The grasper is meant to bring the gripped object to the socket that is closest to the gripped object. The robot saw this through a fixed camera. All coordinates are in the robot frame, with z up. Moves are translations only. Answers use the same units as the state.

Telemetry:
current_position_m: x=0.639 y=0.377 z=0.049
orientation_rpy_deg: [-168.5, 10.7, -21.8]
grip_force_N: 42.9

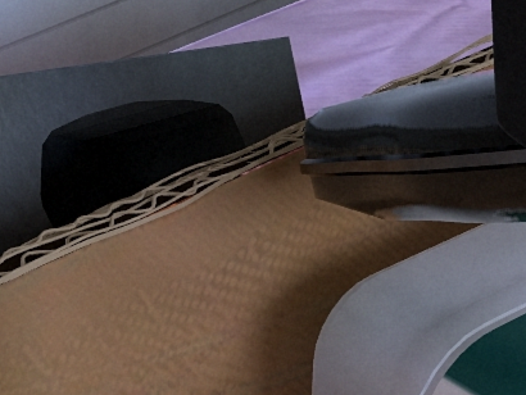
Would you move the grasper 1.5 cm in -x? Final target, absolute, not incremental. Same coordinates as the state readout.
x=0.624 y=0.377 z=0.049
